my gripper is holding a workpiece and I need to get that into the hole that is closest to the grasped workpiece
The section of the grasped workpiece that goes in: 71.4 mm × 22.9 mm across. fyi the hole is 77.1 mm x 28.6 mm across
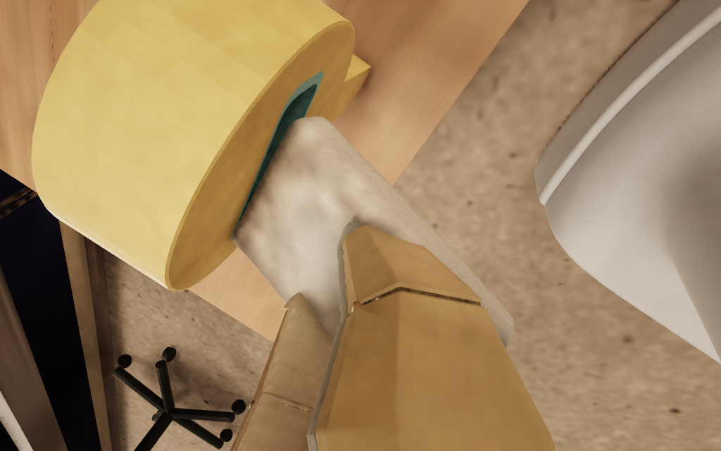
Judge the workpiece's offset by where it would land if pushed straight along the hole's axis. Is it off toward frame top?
No

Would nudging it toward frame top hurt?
No

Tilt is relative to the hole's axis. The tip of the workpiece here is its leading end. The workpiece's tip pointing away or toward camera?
away

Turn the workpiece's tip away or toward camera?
toward

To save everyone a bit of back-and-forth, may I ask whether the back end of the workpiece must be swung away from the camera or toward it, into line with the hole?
Away

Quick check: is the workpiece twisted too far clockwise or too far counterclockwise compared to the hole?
clockwise

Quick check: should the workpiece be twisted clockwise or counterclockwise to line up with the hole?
counterclockwise

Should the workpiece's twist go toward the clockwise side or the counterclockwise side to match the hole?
counterclockwise

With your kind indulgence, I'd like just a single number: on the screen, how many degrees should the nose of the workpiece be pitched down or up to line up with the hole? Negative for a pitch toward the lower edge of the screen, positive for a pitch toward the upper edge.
-12°

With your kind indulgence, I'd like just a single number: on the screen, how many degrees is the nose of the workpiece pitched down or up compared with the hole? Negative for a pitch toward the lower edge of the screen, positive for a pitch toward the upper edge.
+12°
